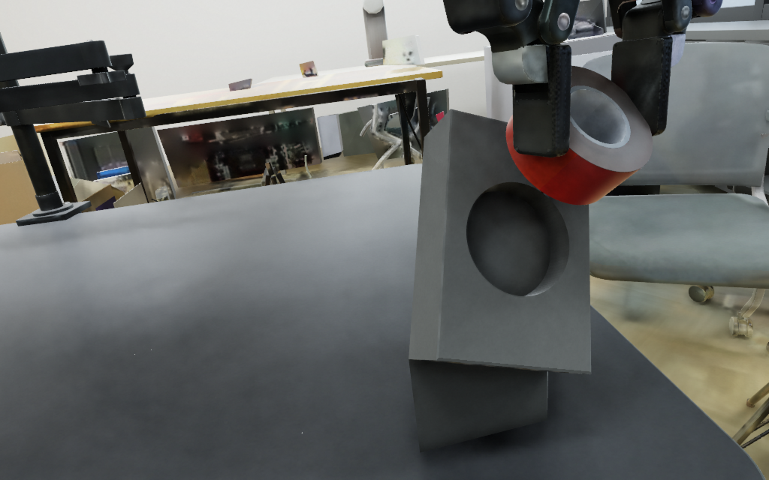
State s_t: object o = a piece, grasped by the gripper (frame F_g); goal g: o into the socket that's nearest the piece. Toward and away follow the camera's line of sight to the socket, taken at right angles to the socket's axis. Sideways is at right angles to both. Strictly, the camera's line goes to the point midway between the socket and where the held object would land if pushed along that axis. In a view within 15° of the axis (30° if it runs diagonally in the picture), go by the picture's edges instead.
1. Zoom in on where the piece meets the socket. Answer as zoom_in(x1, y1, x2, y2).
zoom_in(399, 0, 769, 370)
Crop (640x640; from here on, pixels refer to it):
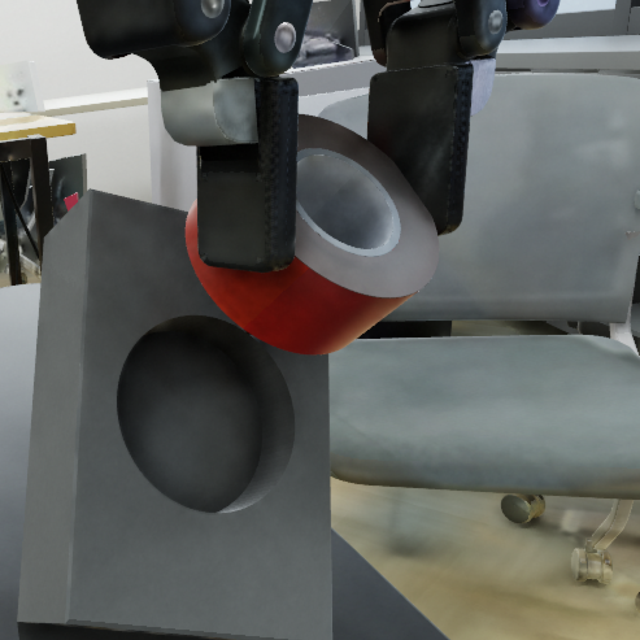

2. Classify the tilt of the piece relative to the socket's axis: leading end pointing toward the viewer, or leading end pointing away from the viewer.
toward

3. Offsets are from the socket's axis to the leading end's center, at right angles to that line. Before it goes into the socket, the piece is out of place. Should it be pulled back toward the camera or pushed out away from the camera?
Pulled back

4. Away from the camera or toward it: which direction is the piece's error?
Away from the camera.

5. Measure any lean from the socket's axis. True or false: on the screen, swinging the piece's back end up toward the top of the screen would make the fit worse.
True

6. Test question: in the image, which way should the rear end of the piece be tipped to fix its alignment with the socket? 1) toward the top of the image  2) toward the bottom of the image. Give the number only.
2
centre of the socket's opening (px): [208, 411]
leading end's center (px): [277, 265]
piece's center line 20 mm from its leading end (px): [330, 213]
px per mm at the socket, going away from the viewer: 3.2
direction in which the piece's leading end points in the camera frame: [-0.32, 0.45, 0.84]

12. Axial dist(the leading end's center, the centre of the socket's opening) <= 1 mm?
no
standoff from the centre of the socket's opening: 24 mm
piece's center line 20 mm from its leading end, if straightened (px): [331, 232]
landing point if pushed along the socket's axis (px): [221, 297]
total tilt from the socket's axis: 15°
